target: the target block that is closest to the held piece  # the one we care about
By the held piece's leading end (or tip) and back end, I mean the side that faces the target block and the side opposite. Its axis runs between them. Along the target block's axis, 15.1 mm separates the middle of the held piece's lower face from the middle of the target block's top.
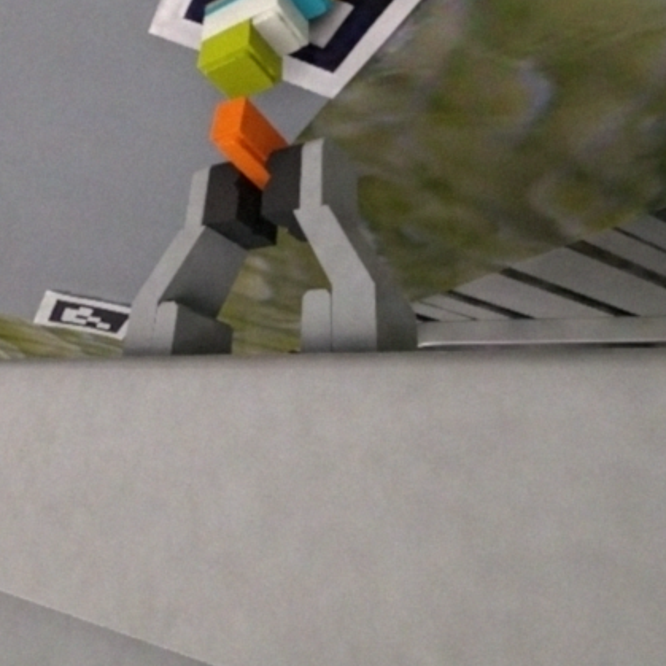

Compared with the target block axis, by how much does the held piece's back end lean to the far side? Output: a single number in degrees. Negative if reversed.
1
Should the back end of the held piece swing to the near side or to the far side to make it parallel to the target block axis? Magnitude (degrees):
Near side, 1°
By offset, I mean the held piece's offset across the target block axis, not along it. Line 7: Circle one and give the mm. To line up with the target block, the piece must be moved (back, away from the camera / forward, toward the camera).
Forward, toward the camera, 4.1 mm
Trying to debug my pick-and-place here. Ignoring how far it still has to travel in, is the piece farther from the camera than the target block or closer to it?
Farther
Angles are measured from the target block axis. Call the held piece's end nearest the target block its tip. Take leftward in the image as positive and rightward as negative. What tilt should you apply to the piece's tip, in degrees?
5°
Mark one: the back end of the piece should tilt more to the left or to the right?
right
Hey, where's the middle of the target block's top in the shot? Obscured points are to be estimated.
(239, 79)
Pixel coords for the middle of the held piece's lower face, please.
(267, 138)
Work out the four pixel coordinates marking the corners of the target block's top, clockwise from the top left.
(201, 73), (246, 52), (277, 86), (233, 104)
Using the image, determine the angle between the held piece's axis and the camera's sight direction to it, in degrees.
55°
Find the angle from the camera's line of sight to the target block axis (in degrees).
47°
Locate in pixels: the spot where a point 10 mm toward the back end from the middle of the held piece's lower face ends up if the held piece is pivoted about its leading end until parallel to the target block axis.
(266, 173)
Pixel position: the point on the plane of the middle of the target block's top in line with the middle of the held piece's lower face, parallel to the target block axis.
(269, 92)
